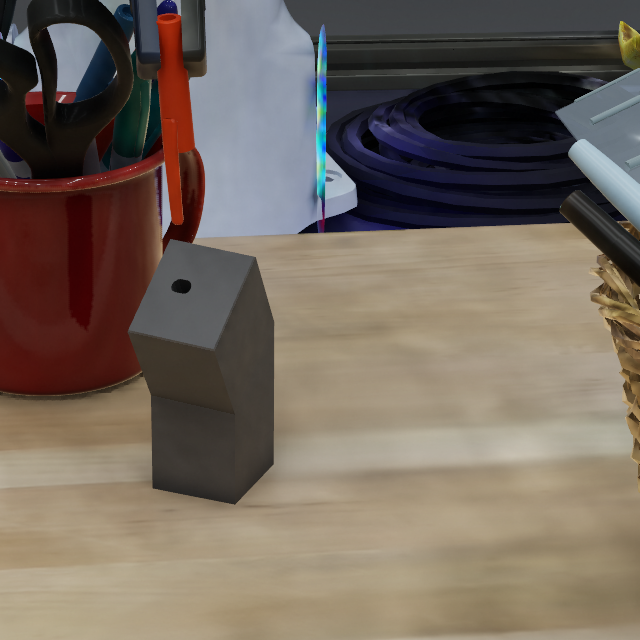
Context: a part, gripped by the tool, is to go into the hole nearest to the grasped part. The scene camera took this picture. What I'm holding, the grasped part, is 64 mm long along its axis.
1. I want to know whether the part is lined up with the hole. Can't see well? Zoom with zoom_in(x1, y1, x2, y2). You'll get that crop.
zoom_in(20, 120, 270, 370)
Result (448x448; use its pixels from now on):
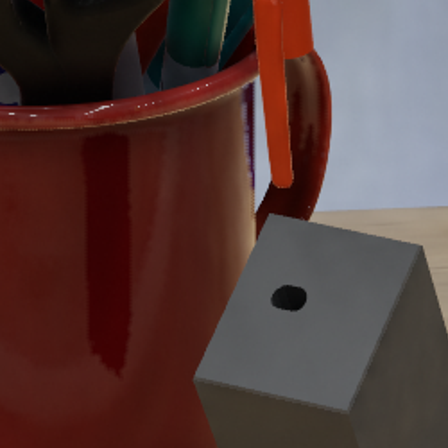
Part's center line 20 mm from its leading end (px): (273, 77)
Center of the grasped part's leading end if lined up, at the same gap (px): (264, 222)
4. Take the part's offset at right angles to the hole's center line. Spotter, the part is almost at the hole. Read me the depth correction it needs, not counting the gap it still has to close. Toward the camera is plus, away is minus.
+6 mm
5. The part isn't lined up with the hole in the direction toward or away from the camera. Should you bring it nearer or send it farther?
Nearer
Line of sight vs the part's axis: 66°
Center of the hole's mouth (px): (289, 297)
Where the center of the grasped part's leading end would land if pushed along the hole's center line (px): (307, 263)
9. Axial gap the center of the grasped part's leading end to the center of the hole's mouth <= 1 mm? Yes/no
No
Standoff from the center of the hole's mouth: 22 mm
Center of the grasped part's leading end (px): (283, 187)
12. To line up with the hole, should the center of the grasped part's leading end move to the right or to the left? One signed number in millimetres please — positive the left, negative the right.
5
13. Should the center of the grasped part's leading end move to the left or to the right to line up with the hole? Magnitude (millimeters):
5 mm left
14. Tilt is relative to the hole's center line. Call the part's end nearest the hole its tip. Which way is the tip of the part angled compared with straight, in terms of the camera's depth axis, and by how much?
Toward the camera, 27°
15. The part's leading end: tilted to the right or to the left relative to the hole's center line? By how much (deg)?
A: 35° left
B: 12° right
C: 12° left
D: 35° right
C
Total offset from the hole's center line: 8 mm
